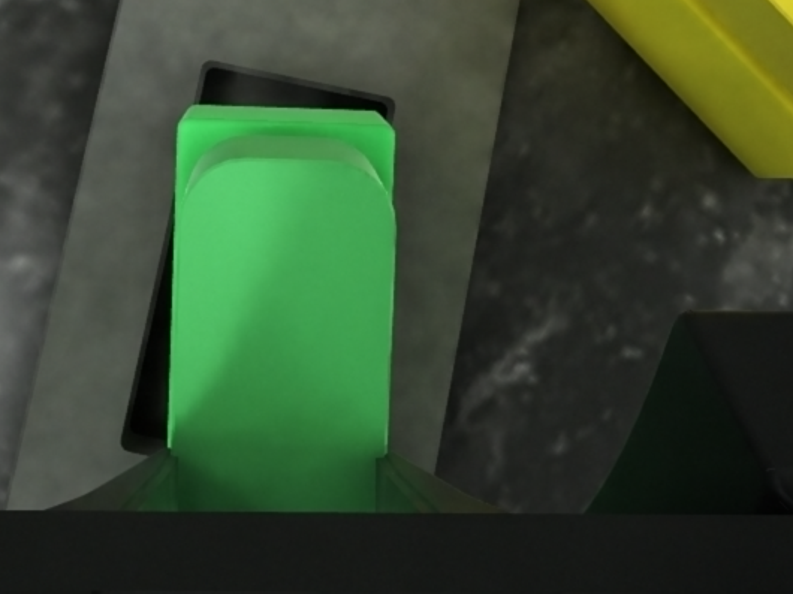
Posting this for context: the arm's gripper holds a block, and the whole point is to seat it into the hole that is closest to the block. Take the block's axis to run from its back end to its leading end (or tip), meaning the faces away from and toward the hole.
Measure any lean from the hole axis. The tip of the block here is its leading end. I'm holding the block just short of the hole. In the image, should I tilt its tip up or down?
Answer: Down
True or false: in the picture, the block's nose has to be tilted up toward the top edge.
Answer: False
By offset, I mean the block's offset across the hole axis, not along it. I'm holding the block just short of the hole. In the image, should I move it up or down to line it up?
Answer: up
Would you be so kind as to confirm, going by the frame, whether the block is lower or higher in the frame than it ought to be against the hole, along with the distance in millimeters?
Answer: Lower, 4.5 mm
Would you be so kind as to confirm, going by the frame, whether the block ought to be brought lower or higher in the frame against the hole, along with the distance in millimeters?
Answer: Higher, 4.5 mm
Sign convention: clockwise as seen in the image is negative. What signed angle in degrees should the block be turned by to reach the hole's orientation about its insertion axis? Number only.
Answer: -10
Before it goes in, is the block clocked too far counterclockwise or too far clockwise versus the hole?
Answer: counterclockwise
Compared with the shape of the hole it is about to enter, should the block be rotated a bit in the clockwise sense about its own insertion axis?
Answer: Yes
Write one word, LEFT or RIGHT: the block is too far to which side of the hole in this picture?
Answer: RIGHT
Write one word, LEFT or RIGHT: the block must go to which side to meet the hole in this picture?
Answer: LEFT
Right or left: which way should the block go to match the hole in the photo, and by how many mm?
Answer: Left, 2.7 mm
